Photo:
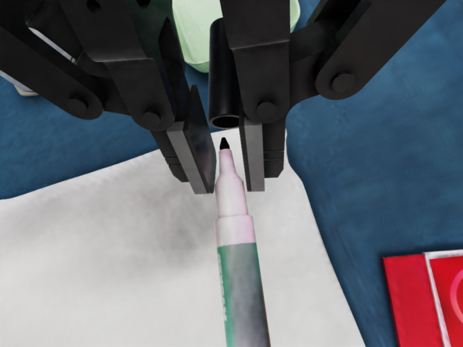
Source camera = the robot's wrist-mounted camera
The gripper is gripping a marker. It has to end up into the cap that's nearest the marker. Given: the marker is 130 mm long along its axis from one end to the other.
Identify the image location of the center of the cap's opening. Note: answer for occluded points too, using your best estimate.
(227, 122)
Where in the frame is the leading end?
(223, 138)
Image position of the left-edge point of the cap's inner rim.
(212, 122)
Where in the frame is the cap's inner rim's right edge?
(243, 122)
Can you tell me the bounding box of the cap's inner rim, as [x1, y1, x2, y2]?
[212, 116, 243, 127]
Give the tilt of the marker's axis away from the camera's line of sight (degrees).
65
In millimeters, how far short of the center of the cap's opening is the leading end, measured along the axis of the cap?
4.5 mm
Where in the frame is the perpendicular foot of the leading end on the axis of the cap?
(227, 133)
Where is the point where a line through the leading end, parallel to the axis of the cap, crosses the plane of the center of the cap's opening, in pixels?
(223, 127)
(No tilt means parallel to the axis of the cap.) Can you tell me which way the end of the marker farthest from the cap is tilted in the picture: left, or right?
Right
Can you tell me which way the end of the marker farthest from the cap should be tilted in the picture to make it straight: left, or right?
Left
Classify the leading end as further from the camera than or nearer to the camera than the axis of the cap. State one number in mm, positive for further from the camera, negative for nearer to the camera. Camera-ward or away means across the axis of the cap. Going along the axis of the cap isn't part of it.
6.1
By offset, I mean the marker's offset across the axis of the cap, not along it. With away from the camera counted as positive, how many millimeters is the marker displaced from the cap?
6.1 mm
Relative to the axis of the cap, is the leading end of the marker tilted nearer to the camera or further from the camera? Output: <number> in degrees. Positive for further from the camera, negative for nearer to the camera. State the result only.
7
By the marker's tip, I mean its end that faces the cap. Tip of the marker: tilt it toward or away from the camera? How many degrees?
Toward, 7°
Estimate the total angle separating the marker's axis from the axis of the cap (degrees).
9
